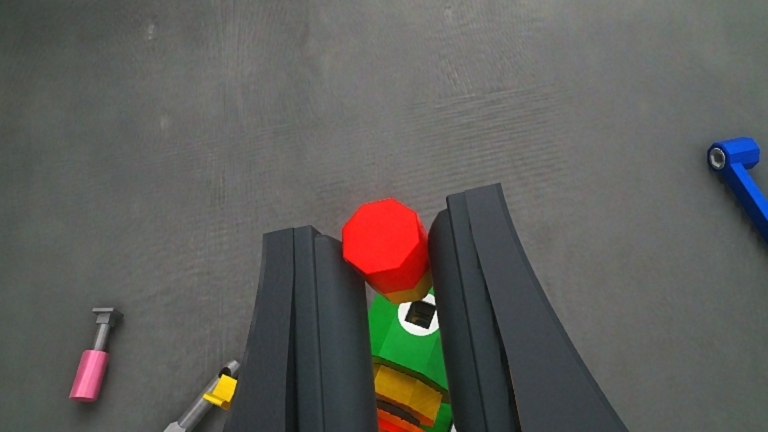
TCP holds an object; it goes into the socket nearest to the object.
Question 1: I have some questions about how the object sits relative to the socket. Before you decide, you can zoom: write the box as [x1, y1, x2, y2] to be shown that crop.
[360, 230, 480, 350]
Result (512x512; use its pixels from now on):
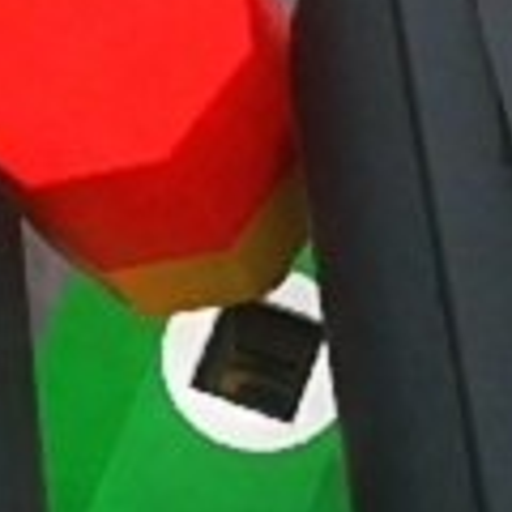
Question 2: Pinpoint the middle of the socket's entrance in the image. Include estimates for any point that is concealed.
(259, 355)
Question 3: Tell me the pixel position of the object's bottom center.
(260, 268)
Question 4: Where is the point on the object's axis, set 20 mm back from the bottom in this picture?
(176, 151)
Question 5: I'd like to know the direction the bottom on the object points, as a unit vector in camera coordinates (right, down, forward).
[0.29, 0.45, 0.85]
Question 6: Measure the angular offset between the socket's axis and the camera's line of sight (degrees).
20
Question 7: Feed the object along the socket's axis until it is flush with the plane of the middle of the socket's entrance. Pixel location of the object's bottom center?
(259, 348)
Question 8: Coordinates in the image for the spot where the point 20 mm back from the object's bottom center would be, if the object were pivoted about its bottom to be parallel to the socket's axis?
(263, 124)
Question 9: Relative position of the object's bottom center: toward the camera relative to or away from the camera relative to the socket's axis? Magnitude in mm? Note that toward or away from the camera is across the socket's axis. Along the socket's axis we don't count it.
0.5 mm away
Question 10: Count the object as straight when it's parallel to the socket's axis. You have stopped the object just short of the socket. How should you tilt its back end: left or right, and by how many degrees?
Right, 13°
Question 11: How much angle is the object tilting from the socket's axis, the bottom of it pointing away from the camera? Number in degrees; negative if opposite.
4
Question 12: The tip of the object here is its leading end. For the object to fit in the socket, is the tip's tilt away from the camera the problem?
Yes
